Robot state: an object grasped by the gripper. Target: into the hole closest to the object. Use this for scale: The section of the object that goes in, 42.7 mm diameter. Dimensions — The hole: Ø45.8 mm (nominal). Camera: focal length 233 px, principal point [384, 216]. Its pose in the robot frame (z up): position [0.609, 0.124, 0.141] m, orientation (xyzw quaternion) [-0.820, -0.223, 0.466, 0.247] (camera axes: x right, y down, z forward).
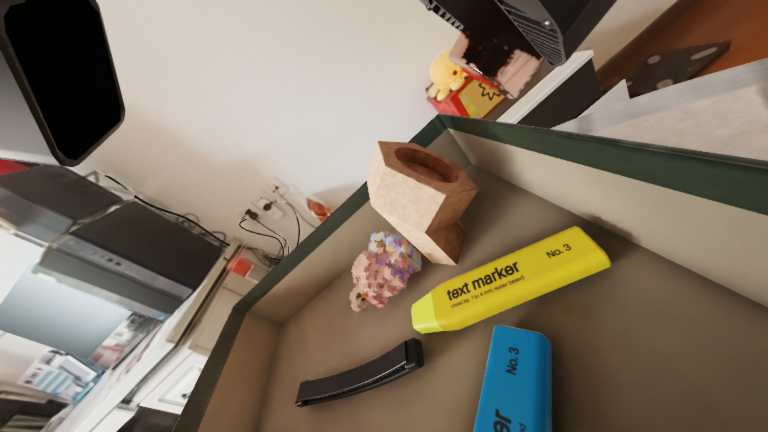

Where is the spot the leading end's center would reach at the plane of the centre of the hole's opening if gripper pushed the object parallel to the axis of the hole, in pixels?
[436, 166]
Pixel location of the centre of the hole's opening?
[426, 163]
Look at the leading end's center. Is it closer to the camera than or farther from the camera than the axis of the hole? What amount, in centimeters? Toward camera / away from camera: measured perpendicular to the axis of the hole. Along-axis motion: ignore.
0.3 cm farther
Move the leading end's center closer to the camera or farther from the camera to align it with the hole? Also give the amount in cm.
0.3 cm closer
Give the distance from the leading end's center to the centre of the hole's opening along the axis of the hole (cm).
5.3
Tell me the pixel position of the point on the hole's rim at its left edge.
[395, 149]
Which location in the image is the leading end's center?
[480, 78]
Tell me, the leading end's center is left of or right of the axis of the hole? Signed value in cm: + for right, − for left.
0.6
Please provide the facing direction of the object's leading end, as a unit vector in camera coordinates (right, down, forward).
[-0.46, 0.72, 0.52]
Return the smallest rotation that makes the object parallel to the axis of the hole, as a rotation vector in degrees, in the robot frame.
[7, -5, 0]
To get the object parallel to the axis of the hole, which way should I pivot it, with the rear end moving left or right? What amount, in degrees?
8° left
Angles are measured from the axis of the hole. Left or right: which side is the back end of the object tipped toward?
Right
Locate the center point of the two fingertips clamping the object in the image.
[542, 33]
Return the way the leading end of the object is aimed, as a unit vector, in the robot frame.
[-0.57, -0.74, -0.37]
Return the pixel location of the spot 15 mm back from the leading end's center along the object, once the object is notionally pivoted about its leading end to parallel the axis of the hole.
[496, 46]
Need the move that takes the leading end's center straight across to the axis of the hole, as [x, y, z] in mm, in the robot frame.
[-1.4, -3.5, 6.1]
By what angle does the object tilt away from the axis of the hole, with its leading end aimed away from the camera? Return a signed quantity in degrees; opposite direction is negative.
-3
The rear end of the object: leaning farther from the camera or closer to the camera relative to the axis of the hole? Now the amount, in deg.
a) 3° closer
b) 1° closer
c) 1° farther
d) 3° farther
d
